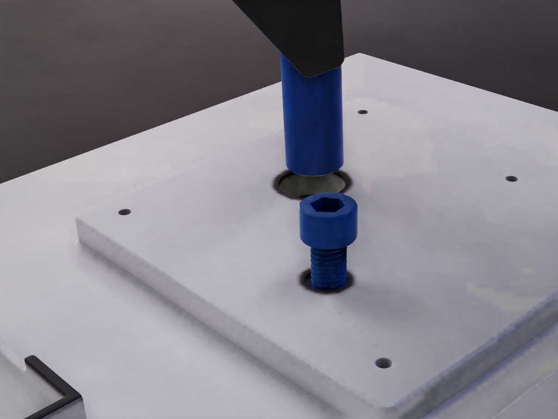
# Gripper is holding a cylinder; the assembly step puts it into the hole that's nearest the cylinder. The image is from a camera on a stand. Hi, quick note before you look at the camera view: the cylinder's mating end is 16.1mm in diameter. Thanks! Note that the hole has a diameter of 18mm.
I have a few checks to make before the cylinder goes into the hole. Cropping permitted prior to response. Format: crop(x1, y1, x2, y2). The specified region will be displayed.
crop(220, 20, 420, 220)
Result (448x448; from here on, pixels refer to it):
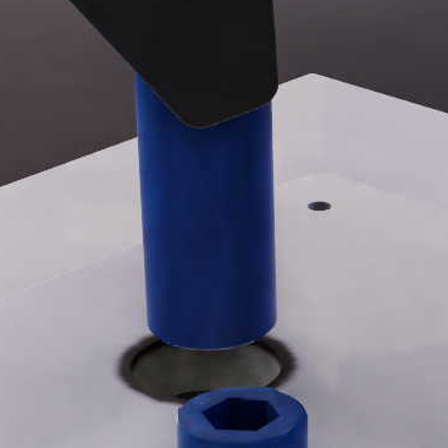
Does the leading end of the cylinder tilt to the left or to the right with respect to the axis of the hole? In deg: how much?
0 degrees
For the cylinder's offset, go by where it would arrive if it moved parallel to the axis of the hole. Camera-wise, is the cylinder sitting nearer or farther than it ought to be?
farther
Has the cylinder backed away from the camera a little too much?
Yes
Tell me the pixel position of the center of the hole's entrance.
(205, 364)
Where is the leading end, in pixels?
(212, 324)
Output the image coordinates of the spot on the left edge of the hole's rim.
(130, 366)
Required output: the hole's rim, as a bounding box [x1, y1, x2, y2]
[131, 331, 280, 399]
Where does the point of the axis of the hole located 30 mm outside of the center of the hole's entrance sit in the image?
(198, 129)
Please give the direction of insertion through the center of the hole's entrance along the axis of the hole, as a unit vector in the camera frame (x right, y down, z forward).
[0.05, 0.88, 0.47]
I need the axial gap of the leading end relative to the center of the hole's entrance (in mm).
3
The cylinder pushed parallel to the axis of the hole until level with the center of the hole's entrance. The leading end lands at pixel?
(212, 348)
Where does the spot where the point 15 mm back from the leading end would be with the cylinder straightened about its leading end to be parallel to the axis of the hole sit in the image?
(208, 209)
